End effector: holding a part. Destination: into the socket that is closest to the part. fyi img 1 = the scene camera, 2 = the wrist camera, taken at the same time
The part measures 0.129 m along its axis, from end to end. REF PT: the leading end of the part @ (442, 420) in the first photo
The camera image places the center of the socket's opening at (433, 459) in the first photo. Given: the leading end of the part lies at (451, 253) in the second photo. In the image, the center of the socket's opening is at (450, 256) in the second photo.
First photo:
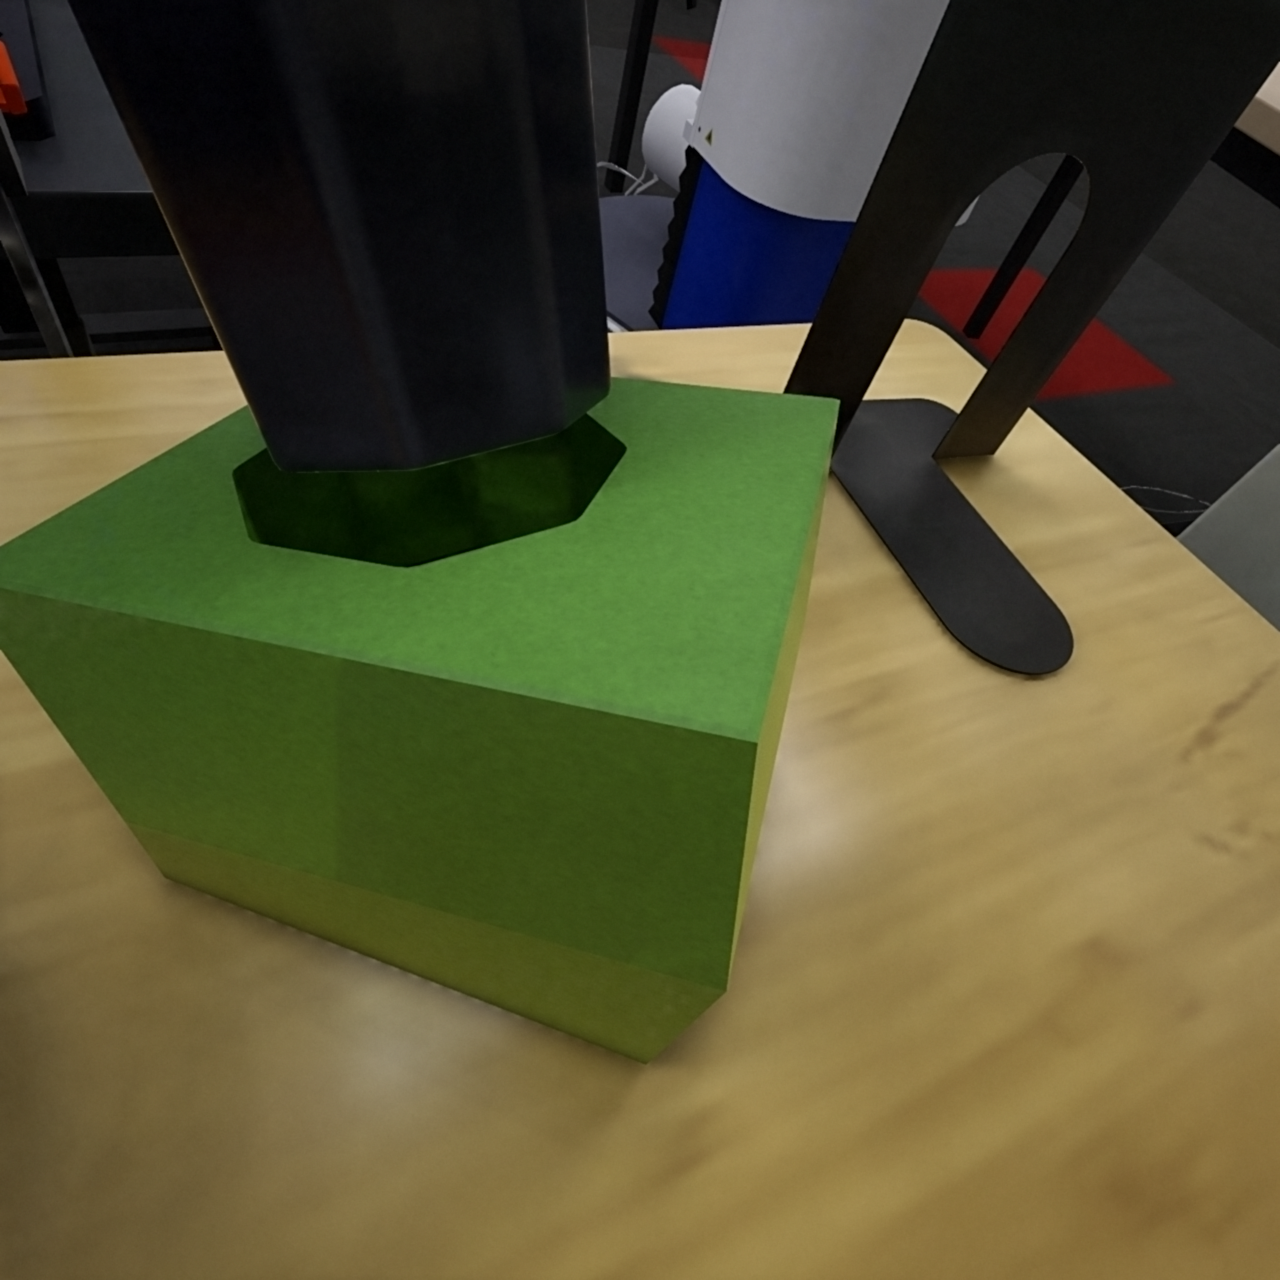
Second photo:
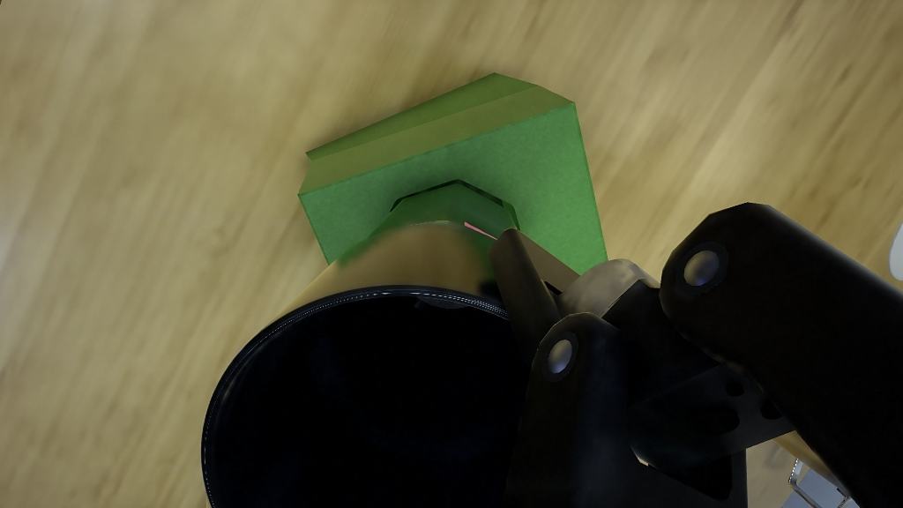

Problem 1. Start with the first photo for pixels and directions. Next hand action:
Tilt the part's back end 3.4° right and 10.1° closer to the camera, pivoting on its leading end. Shift the part 2 mm left and 3 mm closer to the camera. Then guide it straight in.
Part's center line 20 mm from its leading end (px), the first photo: (408, 286)
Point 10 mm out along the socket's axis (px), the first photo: (421, 399)
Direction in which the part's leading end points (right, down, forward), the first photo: [0.12, 0.85, 0.51]
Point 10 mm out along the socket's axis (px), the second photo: (453, 267)
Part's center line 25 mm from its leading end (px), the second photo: (447, 277)
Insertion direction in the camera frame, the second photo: [-0.12, -0.38, 0.92]
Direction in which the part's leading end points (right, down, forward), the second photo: [0.05, -0.32, 0.94]
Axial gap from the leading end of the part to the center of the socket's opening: 5 mm
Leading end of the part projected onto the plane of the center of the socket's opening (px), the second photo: (449, 248)
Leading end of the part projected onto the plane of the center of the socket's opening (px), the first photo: (447, 450)
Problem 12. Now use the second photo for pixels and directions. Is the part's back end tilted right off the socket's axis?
No
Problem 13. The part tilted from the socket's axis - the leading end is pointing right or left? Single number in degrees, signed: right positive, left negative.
+8.5
